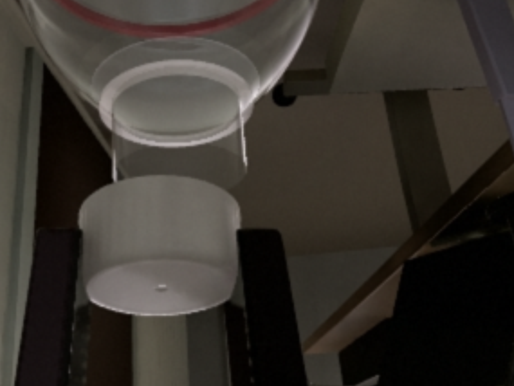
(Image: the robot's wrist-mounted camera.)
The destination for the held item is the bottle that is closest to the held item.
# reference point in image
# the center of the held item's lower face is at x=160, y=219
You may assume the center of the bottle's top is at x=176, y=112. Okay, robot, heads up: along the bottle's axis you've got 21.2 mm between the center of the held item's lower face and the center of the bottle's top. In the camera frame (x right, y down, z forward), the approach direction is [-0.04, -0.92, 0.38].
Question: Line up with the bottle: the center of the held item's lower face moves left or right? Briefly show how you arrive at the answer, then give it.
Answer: Leading end at x=160, y=219, bottle at x=176, y=112
Gap along the axis ≈ 21.2 mm
Pushed straight on, it lands at x=157, y=112
Its miss has a component of 19.7 px left
Scale that way ≈ 5.4 px/mm
Offset = 19.7 / 5.4 = 3.6 mm
Final answer: right
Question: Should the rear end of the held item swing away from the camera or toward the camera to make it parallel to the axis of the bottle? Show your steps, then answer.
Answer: If it were straight, the held item would be seen about 69° from end-on
It's seen about 61° from end-on
Its rear end leans 69 - 61 = 8° toward the camera, so its leading end points away from the camera
Final answer: away
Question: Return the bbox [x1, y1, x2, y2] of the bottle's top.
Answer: [98, 65, 254, 148]
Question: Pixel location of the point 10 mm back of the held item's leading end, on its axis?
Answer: x=161, y=272
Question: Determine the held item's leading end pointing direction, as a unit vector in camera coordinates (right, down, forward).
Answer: [-0.04, -0.87, 0.50]
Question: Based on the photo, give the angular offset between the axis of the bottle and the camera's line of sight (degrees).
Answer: 59°
